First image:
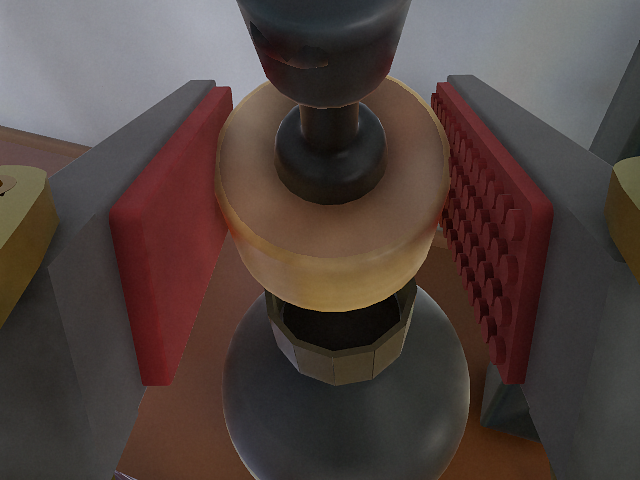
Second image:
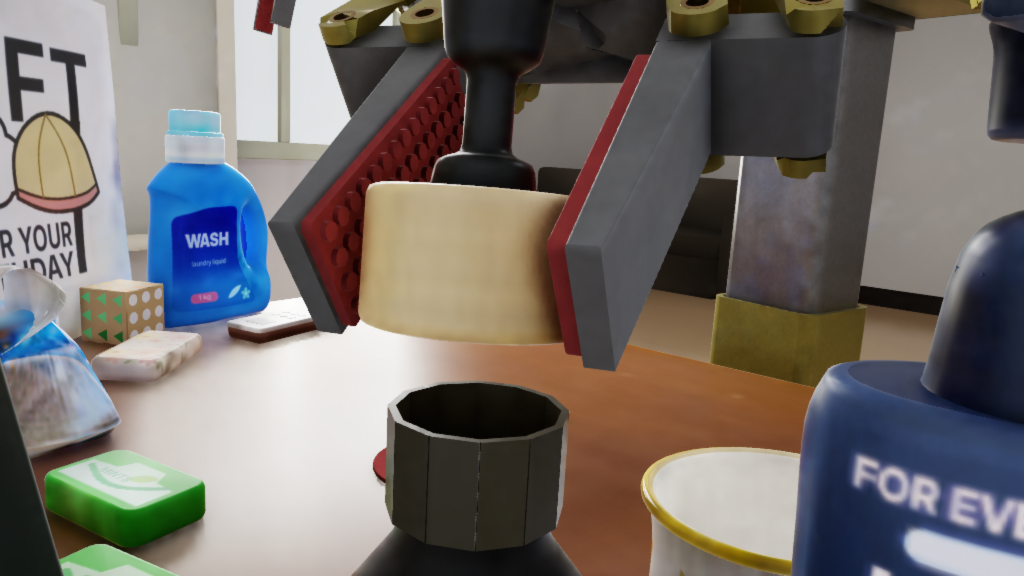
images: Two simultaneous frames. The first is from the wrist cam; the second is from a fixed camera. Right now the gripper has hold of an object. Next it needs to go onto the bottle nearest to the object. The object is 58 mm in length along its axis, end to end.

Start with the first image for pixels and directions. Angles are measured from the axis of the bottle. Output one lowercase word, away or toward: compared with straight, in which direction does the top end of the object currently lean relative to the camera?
toward
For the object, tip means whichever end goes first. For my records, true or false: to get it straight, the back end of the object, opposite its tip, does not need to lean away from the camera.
False
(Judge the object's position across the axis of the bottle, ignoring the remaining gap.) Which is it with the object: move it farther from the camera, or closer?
Move it closer to the camera, 6 mm.
